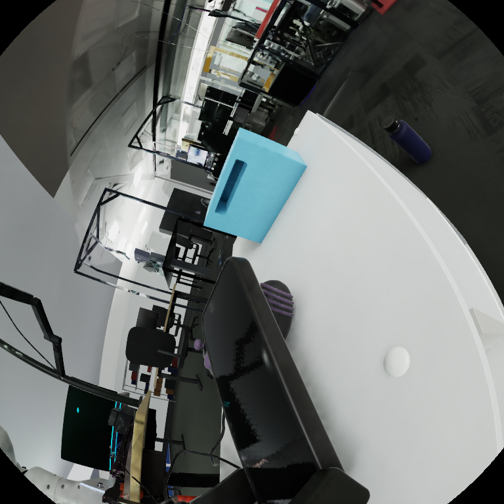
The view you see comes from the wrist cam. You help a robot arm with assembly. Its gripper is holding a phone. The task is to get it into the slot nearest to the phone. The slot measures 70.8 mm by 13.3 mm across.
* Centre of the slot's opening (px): (230, 189)
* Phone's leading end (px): (218, 290)
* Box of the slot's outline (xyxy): [214, 158, 248, 215]
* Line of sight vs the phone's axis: 53 degrees
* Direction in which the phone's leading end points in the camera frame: [-0.31, -0.66, 0.68]
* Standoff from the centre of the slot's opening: 136.2 mm
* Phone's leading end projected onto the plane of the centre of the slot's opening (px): (230, 188)
